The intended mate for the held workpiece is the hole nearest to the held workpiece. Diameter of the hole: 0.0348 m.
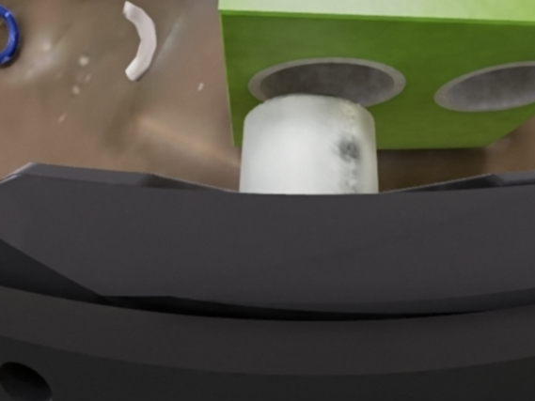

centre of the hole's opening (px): [326, 88]
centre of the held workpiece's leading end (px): [309, 121]
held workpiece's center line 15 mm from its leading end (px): [308, 174]
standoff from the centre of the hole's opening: 7 mm
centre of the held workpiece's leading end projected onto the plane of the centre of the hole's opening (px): [309, 95]
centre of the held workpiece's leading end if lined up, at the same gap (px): [327, 115]
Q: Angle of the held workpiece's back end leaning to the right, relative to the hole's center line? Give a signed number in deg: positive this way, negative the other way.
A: 0
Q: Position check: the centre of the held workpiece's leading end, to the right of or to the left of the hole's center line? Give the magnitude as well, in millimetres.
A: left, 5 mm
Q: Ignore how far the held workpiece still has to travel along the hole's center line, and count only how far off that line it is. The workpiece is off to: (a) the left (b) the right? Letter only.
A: a
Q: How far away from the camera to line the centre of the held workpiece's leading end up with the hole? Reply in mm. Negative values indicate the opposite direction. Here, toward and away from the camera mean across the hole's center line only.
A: -6
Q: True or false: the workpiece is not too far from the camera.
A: False
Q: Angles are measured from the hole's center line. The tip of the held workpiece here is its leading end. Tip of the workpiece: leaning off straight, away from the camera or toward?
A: Away
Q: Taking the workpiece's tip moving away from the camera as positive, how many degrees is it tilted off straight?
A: 10°
